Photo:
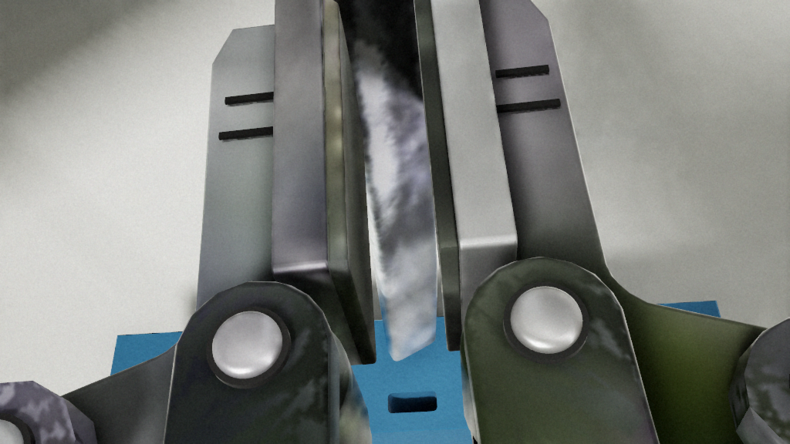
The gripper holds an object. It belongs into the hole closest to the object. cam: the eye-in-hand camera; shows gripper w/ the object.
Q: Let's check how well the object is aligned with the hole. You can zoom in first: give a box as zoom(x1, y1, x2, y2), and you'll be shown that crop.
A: zoom(320, 240, 510, 430)
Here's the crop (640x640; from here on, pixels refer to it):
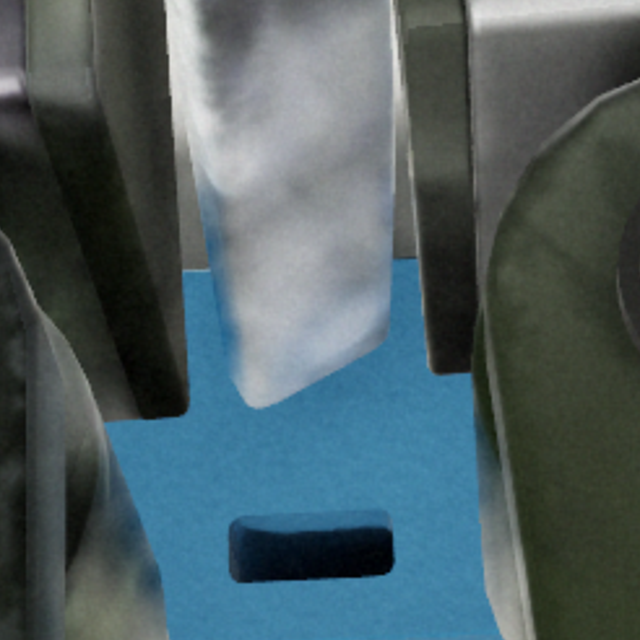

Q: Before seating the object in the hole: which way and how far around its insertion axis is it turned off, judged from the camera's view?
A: counterclockwise 27.1°

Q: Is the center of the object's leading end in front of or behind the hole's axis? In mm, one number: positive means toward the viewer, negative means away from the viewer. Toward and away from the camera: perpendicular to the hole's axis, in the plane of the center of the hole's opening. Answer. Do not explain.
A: -2.6

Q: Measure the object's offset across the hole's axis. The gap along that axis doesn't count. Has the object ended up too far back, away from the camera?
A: Yes
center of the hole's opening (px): (310, 545)
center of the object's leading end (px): (308, 354)
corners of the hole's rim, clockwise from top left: (227, 516), (391, 507), (395, 575), (228, 584)
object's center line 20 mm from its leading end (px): (290, 212)
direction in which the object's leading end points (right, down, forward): [0.07, 0.54, 0.84]
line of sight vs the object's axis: 23.5 degrees
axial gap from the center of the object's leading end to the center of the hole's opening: 28.1 mm
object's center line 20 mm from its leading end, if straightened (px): (285, 216)
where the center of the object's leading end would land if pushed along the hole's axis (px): (333, 505)
